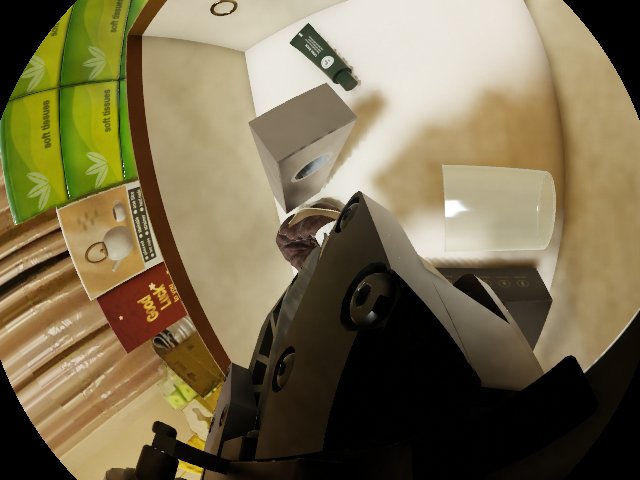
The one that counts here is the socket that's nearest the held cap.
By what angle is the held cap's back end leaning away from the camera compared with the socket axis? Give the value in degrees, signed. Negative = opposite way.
-26
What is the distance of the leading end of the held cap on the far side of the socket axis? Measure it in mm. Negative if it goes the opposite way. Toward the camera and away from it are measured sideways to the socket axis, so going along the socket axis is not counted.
2
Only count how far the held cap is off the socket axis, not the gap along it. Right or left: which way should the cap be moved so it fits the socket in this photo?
right
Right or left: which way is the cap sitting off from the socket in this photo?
left
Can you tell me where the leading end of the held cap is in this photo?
[331, 230]
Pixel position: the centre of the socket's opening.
[312, 167]
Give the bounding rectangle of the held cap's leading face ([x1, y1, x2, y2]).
[315, 219, 346, 240]
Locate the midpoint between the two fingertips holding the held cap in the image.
[331, 235]
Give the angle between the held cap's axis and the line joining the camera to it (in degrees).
66
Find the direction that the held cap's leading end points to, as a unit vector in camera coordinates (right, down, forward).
[-0.41, -0.82, 0.39]
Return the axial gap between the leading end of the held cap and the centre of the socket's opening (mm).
28
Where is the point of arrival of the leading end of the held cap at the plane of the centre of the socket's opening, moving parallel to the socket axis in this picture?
[295, 180]
